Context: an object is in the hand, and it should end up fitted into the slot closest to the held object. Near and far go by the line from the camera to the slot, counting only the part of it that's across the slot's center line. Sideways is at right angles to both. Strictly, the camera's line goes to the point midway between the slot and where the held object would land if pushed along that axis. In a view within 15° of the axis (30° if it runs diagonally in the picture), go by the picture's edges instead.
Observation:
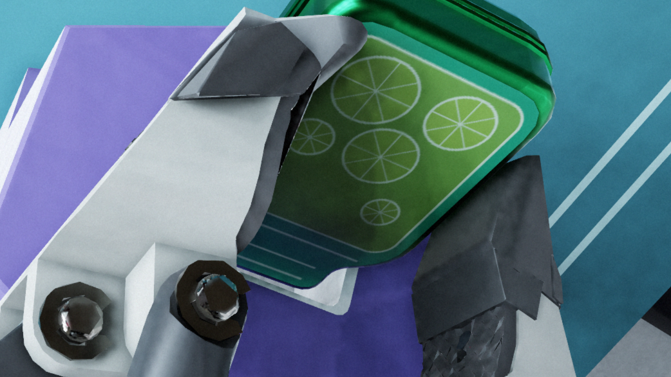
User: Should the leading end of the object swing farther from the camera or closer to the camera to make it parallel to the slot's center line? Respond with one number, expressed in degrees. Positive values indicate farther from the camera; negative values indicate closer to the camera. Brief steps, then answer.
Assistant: Leading end at (256, 244)
50 mm back along its center line: (407, 73)
If it were straight, that would be at (405, 123)
The difference has a component of 39.1 px farther from the camera
At about 4.38 px/mm, that's 39.1 / 4.38 = 8.9 mm
Its rear end leans asin(8.9 / 50) = 10° that way, so its leading end points closer to the camera
Answer: +10

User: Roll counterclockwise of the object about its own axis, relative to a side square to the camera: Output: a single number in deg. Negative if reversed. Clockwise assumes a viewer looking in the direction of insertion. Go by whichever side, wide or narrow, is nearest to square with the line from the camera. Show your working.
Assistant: Across its leading end, its midline runs from (203, 224) to (306, 263)
Square to the camera, that would run from (212, 205) to (300, 283)
So it's rolled about 29° counterclockwise
Answer: +29

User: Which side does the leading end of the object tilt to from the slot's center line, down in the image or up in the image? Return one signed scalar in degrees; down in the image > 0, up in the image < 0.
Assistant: +7

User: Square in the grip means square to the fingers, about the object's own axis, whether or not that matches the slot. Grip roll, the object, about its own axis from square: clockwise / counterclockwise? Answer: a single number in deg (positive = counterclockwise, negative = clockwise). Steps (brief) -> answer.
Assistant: Across its leading end, its midline runs from (203, 224) to (306, 263)
Square in the fingers, that would run from (204, 223) to (306, 263)
So it's rolled about 1° counterclockwise
Answer: +1

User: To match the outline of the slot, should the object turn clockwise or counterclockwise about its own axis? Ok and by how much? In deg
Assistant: 2° clockwise

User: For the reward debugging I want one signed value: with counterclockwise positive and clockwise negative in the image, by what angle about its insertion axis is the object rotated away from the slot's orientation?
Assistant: 2°

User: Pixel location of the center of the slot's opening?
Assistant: (247, 222)

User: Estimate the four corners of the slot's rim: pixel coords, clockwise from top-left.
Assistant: (152, 132), (354, 218), (341, 311), (124, 226)

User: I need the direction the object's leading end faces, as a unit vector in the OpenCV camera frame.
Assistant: [-0.50, 0.60, 0.62]

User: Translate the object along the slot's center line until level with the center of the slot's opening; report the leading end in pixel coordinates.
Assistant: (254, 245)
